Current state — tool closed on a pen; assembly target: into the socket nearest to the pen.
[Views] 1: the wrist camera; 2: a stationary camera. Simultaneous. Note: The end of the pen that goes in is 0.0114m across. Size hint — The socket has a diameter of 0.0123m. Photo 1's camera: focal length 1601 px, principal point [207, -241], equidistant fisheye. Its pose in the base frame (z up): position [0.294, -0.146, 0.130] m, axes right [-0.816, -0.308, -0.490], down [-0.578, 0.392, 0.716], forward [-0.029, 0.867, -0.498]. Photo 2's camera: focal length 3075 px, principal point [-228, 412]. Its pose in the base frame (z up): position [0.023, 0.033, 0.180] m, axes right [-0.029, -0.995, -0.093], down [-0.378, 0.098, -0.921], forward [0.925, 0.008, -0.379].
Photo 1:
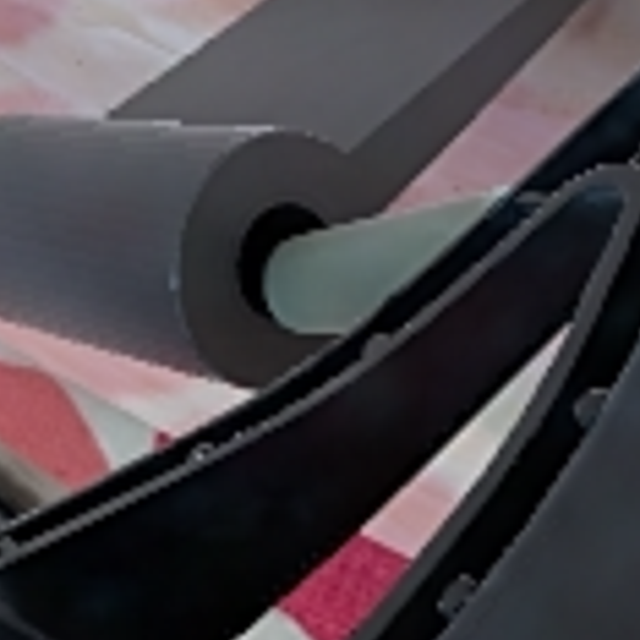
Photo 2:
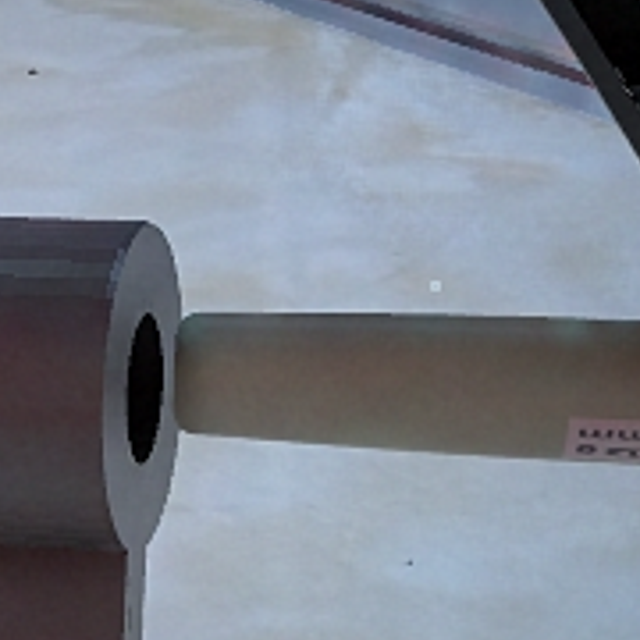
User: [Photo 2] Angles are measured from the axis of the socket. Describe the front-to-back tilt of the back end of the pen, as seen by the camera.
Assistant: Leaning away from the camera
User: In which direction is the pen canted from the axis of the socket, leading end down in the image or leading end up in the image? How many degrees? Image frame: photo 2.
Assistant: 0°
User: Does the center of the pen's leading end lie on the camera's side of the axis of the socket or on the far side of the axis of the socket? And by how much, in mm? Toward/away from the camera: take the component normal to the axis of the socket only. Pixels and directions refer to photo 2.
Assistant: Camera's side, 2 mm
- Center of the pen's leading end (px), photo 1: [299, 285]
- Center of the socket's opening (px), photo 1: [286, 262]
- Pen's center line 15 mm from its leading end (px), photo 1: [386, 274]
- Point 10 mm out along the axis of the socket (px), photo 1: [352, 272]
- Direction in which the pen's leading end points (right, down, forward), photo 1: [-0.49, 0.34, 0.80]
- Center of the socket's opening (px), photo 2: [145, 388]
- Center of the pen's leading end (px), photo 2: [174, 372]
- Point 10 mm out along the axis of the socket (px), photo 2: [267, 394]
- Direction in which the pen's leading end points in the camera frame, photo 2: [-0.99, -0.05, 0.14]
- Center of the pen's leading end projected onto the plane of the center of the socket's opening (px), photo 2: [141, 370]
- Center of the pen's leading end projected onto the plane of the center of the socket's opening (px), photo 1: [282, 282]
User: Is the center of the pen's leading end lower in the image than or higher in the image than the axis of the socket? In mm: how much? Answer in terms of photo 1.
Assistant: Lower, 2 mm
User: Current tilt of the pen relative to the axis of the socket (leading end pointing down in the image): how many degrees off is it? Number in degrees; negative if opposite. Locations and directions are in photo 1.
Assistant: 9
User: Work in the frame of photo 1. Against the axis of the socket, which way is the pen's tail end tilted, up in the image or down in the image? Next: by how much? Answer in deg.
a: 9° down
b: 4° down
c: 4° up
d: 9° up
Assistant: d
